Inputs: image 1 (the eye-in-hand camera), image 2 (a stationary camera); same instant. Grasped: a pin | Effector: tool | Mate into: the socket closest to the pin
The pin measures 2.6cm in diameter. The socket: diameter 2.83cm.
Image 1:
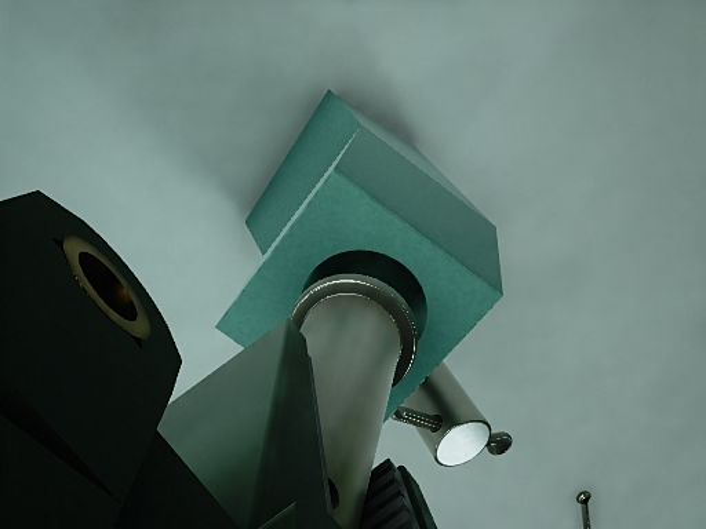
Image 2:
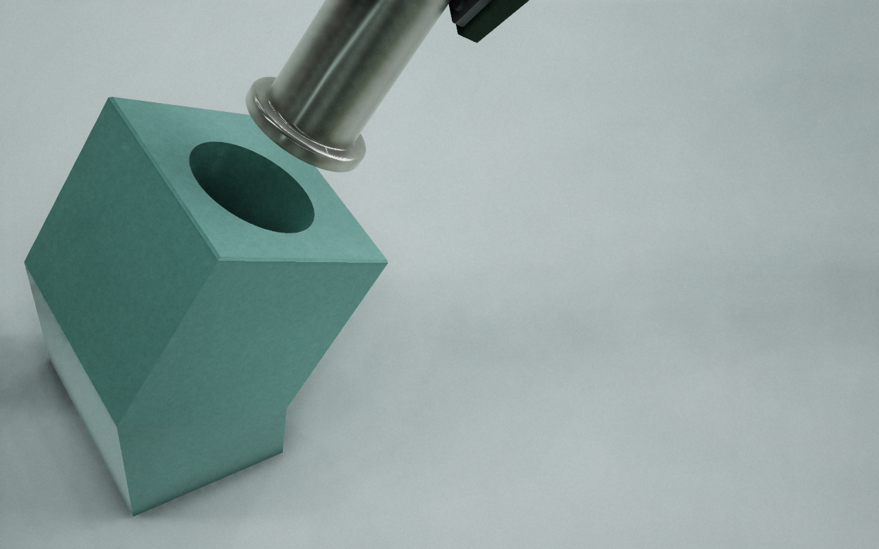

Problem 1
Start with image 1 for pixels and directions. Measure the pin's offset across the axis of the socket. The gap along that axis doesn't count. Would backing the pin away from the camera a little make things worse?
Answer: No
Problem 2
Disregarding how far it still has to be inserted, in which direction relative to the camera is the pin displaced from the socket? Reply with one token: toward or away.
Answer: toward
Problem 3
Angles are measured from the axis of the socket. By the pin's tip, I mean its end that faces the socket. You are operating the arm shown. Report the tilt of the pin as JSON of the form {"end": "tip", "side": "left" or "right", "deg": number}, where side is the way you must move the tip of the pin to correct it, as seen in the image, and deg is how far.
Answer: {"end": "tip", "side": "left", "deg": 2}
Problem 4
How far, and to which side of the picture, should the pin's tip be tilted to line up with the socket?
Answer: 2° to the left
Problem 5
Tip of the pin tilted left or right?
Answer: Right
